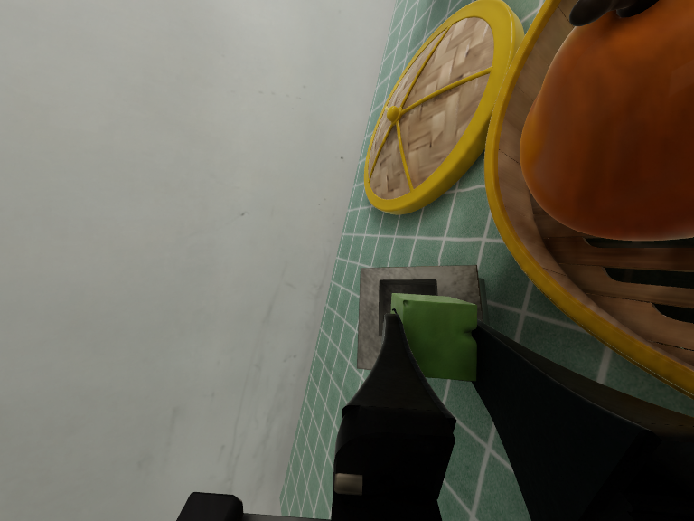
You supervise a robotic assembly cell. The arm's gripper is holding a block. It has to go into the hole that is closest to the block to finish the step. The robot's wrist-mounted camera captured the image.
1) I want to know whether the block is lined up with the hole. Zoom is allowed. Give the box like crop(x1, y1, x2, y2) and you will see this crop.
crop(340, 210, 540, 410)
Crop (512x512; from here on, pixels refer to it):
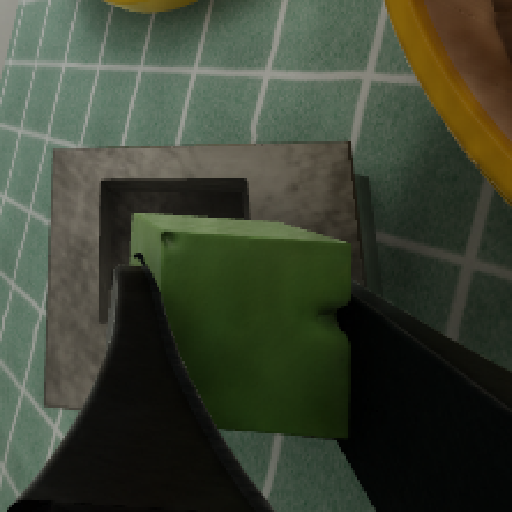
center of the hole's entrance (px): [174, 252]
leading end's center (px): [202, 291]
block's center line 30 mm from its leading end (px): [255, 332]
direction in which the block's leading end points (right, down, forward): [0.01, 0.05, 1.00]
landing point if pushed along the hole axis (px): [202, 292]
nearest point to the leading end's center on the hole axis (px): [172, 249]
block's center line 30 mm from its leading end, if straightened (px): [202, 288]
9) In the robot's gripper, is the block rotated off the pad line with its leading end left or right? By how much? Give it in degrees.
left, 1°
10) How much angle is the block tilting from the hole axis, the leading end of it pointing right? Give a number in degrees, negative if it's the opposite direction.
-16
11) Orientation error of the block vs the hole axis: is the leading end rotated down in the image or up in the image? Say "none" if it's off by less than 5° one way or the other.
up
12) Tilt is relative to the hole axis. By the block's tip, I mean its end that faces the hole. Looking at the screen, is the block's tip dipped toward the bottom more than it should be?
No
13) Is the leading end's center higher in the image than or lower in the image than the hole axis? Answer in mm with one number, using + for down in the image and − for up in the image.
9.8
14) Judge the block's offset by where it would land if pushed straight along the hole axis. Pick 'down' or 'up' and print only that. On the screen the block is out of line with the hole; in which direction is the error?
down
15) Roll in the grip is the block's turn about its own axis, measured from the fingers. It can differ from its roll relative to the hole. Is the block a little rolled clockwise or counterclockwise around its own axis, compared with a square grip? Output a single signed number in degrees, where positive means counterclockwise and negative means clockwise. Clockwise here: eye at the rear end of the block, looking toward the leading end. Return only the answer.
-1
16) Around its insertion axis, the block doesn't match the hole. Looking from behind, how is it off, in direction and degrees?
Clockwise by 3°
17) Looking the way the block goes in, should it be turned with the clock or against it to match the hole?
Against it
